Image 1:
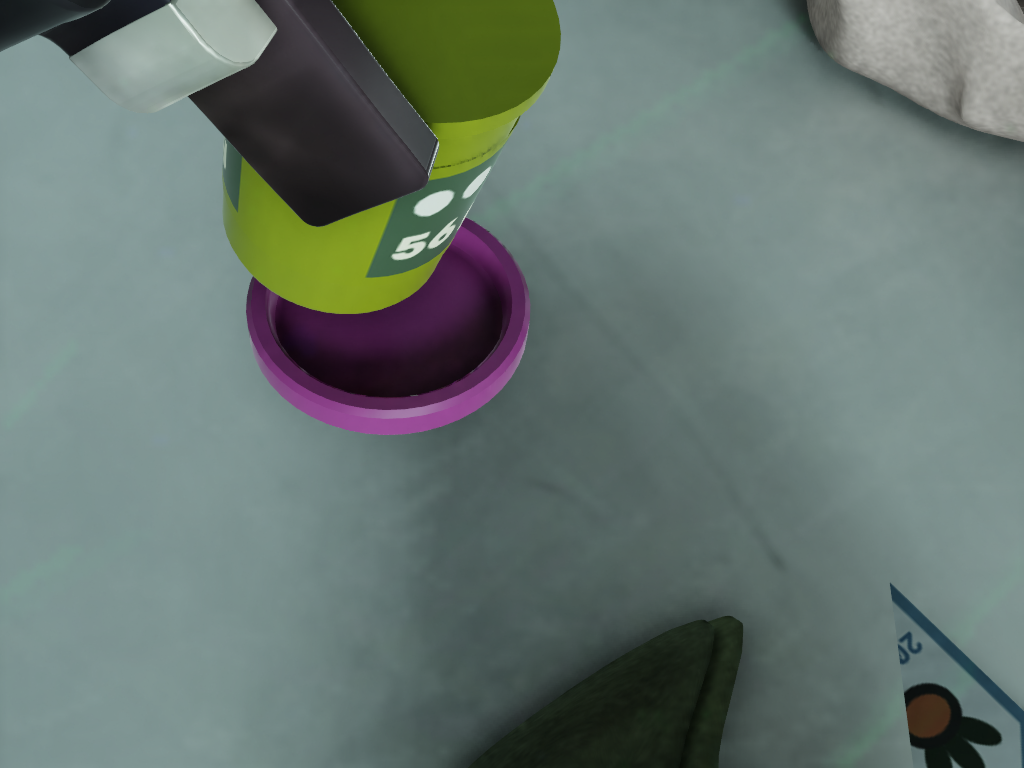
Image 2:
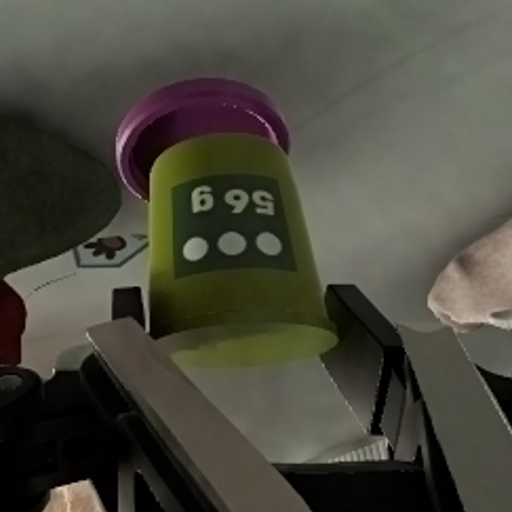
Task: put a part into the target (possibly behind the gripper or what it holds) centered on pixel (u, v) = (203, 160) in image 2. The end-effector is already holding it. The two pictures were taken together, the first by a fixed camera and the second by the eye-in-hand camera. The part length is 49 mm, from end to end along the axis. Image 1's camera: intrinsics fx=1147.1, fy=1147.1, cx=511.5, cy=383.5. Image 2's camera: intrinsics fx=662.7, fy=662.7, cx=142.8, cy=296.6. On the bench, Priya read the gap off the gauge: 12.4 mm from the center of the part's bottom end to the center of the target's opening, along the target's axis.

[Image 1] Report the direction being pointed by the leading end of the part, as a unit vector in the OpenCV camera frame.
[-0.30, 0.51, 0.81]
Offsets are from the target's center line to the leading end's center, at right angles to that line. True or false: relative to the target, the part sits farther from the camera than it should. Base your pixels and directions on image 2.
False
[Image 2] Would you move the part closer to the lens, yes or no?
No
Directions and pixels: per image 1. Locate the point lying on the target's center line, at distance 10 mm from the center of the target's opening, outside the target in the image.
(389, 260)
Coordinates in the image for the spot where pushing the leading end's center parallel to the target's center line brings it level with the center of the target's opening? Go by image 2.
(215, 134)
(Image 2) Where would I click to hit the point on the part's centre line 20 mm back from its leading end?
(224, 237)
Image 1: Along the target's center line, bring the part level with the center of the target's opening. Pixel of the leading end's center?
(337, 274)
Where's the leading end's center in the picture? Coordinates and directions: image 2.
(219, 168)
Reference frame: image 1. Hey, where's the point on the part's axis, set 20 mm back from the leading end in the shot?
(355, 148)
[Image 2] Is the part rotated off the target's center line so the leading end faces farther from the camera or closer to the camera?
Closer
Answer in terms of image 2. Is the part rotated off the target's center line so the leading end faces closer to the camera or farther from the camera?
Closer
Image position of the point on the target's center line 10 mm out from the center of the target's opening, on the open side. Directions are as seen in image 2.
(205, 187)
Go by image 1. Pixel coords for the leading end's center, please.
(333, 227)
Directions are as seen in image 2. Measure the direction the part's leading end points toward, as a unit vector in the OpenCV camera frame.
[-0.03, -0.95, 0.31]
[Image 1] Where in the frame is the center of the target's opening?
(389, 297)
